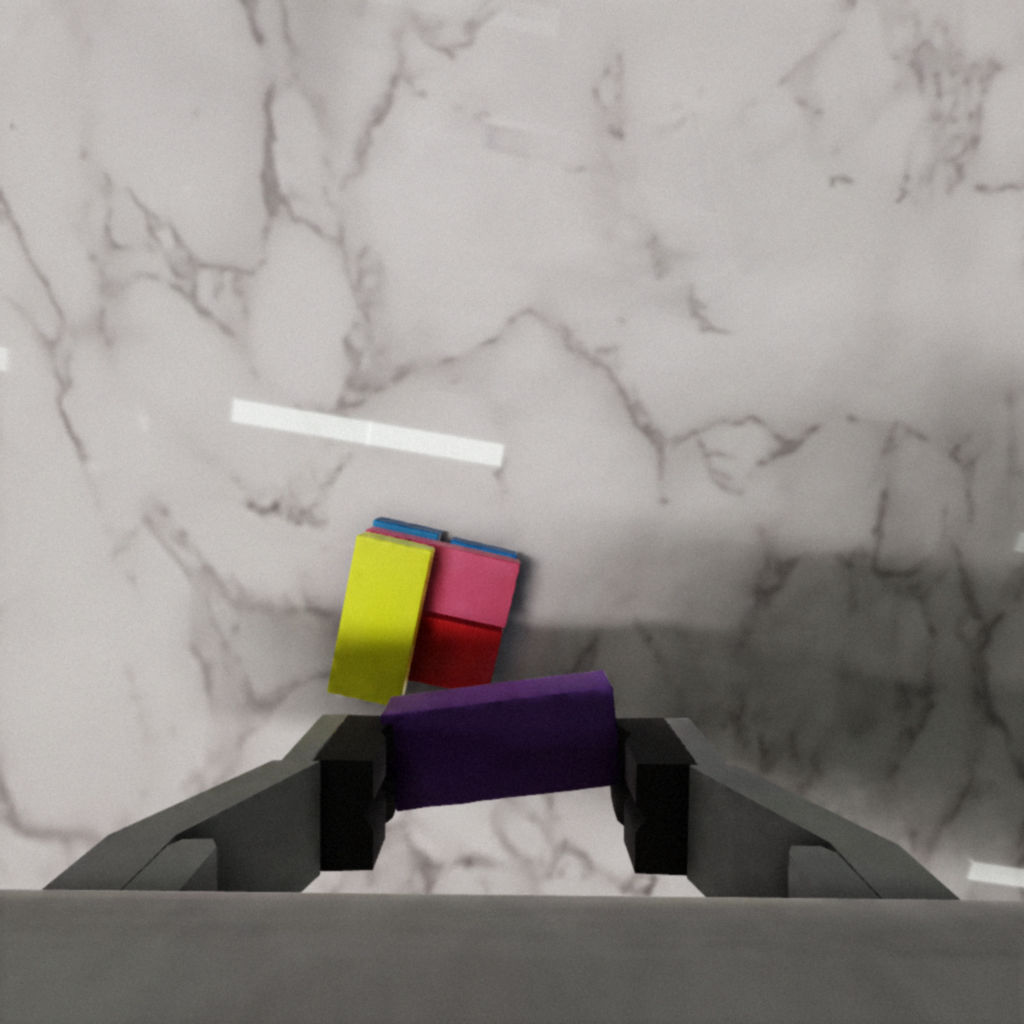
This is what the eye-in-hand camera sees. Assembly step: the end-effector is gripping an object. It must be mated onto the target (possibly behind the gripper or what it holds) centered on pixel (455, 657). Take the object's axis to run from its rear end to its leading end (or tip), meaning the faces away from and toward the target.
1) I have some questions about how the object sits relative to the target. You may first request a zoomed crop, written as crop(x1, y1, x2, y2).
crop(340, 510, 660, 830)
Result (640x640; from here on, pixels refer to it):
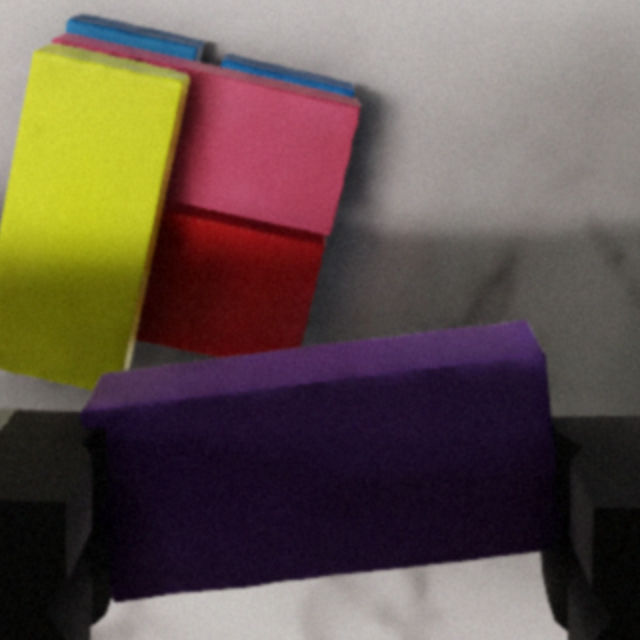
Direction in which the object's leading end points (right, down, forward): [0.00, -0.10, 0.99]

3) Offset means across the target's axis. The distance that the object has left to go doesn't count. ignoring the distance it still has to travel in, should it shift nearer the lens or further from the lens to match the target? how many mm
further from the lens, 2.2 mm

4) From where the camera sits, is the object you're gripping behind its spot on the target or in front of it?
In front
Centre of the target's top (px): [230, 294]

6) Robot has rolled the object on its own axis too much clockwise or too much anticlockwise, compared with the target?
anticlockwise

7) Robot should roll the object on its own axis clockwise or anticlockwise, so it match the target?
clockwise
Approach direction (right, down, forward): [-0.01, -0.10, 0.99]

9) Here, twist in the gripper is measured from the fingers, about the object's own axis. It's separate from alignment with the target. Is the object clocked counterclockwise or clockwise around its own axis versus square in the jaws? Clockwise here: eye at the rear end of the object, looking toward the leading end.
Counterclockwise
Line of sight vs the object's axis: 33°

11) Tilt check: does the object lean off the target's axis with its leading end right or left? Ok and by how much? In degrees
Right, 1°
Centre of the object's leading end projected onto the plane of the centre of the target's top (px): [328, 292]

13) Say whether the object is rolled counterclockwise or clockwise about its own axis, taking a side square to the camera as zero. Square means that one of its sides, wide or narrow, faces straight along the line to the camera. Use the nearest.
Counterclockwise
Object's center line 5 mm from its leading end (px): [325, 468]

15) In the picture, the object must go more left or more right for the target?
More left

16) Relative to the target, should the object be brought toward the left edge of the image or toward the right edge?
It should be brought toward the left edge.
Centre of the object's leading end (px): [326, 435]
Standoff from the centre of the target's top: 0.0325 m
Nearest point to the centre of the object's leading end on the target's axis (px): [190, 438]
